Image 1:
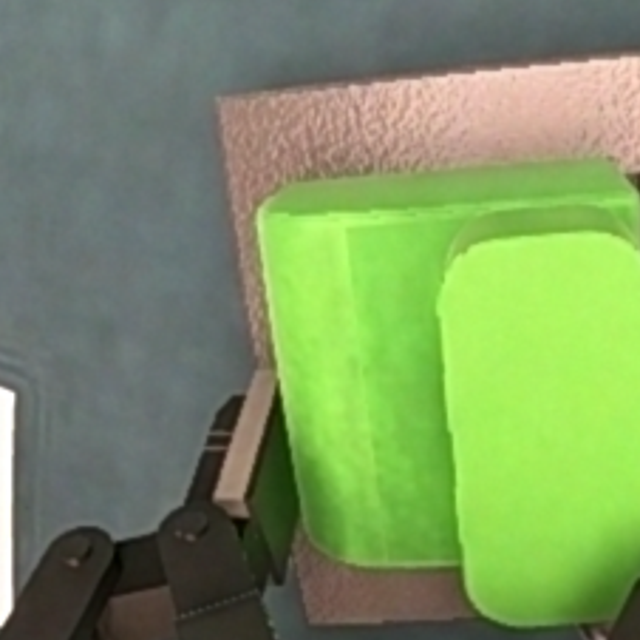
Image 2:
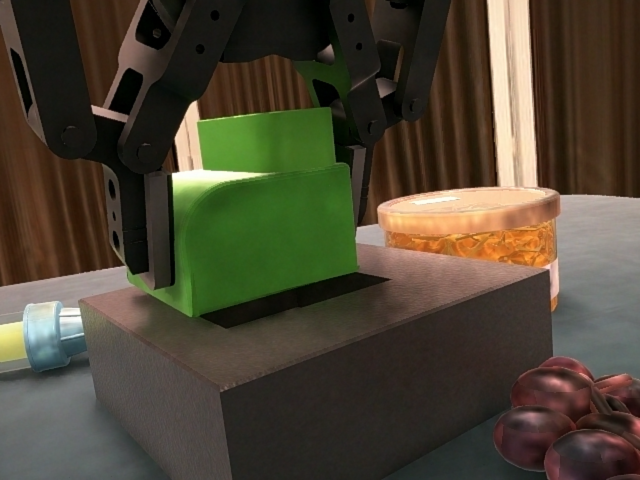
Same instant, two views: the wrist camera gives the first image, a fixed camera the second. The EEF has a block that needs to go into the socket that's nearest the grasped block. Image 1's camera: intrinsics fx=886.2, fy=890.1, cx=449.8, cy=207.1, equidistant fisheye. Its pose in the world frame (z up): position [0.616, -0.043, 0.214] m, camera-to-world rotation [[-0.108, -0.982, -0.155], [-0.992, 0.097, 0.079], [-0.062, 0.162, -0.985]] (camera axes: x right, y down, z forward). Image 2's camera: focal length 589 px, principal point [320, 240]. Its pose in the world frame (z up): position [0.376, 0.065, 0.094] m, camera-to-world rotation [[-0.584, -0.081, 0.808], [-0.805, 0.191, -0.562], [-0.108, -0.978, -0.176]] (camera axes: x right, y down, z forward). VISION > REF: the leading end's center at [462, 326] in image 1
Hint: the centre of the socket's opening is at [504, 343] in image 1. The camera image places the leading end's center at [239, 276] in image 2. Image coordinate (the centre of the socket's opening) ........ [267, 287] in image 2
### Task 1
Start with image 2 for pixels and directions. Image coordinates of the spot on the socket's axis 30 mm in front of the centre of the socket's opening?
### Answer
[257, 206]
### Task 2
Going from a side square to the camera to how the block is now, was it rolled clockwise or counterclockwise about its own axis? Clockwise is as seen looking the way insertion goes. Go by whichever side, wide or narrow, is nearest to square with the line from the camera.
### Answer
counterclockwise
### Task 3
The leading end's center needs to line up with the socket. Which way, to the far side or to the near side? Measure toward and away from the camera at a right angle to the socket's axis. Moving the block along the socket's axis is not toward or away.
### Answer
near side
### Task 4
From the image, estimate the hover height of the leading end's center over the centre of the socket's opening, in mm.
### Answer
5.1 mm
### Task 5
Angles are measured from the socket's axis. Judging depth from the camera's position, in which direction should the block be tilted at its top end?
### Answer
Away from the camera's position
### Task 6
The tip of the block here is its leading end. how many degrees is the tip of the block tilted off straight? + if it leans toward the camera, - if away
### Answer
-2°
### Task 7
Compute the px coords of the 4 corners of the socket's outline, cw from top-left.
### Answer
[150, 295], [292, 259], [393, 279], [229, 330]
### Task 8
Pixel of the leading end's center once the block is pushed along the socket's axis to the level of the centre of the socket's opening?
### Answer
[241, 290]
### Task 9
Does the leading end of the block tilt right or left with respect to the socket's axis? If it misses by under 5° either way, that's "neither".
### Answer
neither
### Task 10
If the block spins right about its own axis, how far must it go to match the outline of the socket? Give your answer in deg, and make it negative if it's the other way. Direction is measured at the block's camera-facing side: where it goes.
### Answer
1
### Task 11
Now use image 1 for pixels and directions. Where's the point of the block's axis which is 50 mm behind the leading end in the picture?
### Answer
[444, 437]
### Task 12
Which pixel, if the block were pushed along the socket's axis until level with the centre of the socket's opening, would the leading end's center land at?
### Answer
[463, 319]
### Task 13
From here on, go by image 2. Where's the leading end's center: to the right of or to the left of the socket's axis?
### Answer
left
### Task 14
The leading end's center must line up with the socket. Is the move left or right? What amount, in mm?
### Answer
right, 9.5 mm
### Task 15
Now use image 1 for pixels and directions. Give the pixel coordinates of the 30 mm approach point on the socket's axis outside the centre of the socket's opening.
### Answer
[503, 397]
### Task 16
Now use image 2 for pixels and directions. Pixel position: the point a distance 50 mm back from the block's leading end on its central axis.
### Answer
[221, 137]
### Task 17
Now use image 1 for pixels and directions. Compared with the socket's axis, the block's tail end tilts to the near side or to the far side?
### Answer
far side
